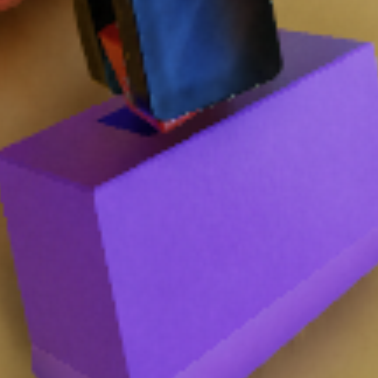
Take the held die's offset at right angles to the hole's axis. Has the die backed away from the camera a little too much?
No
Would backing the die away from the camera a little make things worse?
No
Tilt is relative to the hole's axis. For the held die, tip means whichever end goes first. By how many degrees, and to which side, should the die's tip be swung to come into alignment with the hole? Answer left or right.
11 degrees, left
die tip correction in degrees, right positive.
-11
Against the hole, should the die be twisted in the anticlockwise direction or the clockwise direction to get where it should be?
anticlockwise
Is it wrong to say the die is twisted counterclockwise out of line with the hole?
Yes
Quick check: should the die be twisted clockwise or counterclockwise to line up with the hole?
counterclockwise
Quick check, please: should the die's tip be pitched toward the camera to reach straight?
Yes
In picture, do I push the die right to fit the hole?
No
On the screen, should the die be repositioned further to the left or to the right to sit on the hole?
It should be repositioned further to the left.
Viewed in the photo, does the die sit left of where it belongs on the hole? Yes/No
No
